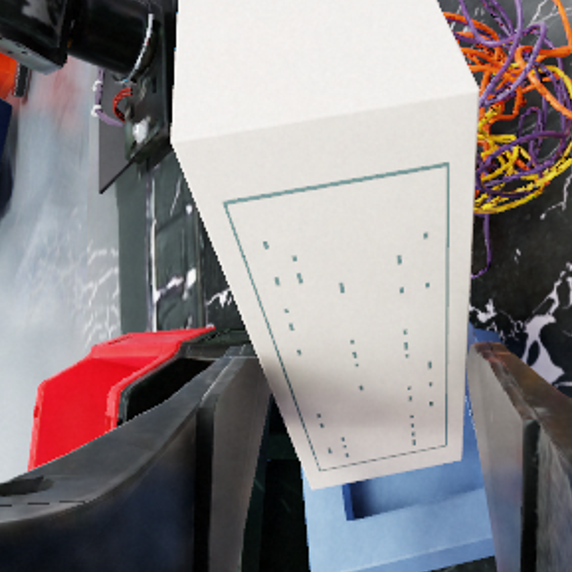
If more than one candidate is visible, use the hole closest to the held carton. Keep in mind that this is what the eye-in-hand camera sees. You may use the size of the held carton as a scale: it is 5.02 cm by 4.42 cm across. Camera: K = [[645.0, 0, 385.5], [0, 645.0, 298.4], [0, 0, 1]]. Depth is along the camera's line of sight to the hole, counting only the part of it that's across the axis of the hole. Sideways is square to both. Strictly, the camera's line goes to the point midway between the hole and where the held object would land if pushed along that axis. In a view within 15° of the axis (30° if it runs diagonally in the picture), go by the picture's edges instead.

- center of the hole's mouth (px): (402, 429)
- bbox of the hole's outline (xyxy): [328, 348, 491, 522]
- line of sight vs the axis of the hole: 28°
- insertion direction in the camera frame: [0.22, 0.60, 0.77]
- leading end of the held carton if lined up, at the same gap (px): (388, 397)
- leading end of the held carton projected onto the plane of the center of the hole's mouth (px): (388, 432)
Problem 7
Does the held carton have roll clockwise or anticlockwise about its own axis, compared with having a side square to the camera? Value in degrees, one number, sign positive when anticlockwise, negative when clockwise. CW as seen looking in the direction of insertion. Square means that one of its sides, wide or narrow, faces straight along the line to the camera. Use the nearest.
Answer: 1
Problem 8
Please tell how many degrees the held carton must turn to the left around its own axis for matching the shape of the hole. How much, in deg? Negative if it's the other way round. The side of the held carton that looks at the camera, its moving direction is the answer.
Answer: 1
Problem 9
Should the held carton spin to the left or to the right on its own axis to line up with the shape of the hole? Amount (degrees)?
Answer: left, 1°
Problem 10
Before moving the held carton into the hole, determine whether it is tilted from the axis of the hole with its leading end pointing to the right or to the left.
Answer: left
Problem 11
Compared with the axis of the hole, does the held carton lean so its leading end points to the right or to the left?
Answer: left
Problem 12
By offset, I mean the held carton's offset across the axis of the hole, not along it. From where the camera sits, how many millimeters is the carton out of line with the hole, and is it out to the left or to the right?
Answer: 5 mm, to the left
